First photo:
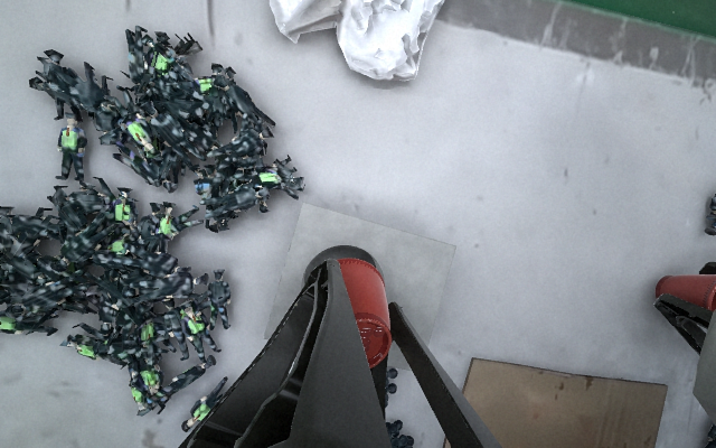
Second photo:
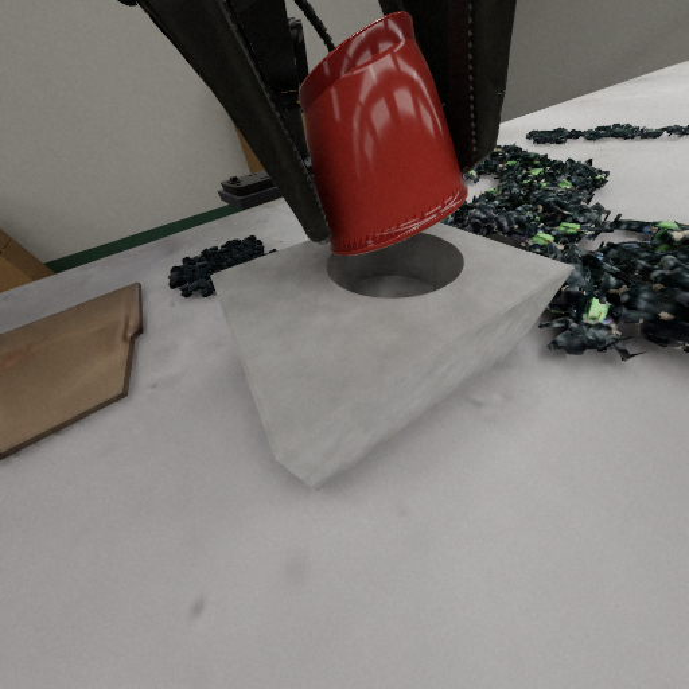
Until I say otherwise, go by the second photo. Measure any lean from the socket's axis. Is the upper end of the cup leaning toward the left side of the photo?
Yes

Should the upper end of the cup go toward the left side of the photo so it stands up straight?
No

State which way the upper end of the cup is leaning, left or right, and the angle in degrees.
Left, 18.2 degrees

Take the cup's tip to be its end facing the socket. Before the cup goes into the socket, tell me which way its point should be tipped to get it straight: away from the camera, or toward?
Away

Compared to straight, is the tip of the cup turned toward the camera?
Yes
